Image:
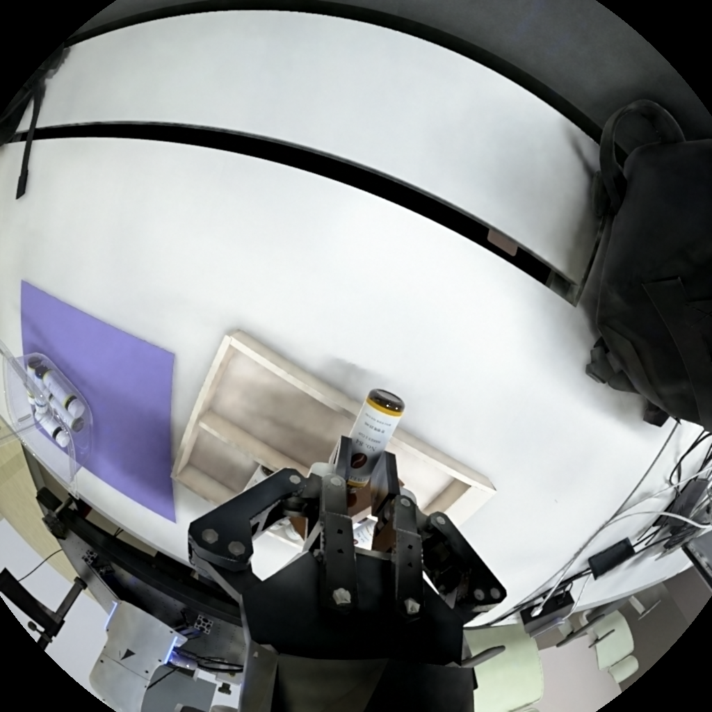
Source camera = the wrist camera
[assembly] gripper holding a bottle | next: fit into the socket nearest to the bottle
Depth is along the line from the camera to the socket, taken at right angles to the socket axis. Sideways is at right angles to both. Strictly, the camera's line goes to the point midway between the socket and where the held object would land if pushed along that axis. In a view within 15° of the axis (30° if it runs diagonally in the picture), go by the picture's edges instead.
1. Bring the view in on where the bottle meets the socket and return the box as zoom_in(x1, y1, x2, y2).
zoom_in(310, 380, 480, 550)
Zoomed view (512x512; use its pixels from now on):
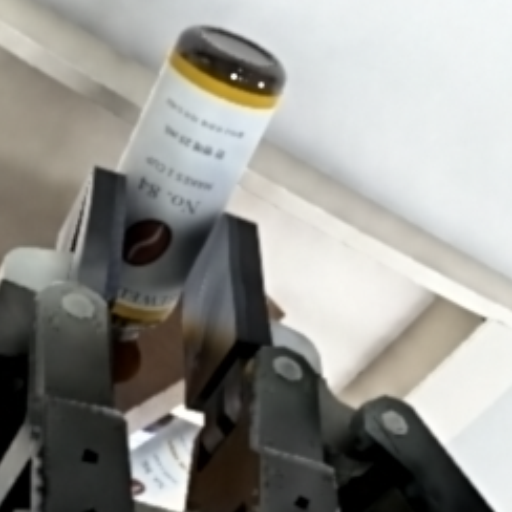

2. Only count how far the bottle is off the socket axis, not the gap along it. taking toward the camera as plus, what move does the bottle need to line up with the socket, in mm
-2.1 mm

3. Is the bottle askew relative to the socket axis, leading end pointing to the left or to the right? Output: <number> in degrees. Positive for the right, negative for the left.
+14

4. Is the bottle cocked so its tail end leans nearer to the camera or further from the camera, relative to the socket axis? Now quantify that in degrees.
Further, 1°

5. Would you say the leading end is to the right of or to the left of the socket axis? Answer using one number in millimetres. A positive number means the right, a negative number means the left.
-1.9

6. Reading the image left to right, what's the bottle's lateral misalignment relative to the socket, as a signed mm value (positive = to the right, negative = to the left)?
-1.9 mm

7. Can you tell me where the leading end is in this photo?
(107, 317)

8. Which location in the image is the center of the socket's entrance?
(96, 340)

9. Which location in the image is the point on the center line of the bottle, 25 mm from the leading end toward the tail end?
(151, 229)

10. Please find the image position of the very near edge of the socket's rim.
(73, 364)

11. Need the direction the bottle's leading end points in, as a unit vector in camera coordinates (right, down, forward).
[-0.38, 0.91, 0.17]

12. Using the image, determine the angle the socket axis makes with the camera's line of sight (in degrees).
53°

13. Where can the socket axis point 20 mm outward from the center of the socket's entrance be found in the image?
(146, 287)

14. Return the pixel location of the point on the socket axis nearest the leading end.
(117, 318)

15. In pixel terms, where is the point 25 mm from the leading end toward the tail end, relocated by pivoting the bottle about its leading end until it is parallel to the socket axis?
(172, 246)

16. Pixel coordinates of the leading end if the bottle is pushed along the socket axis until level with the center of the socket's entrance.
(86, 338)
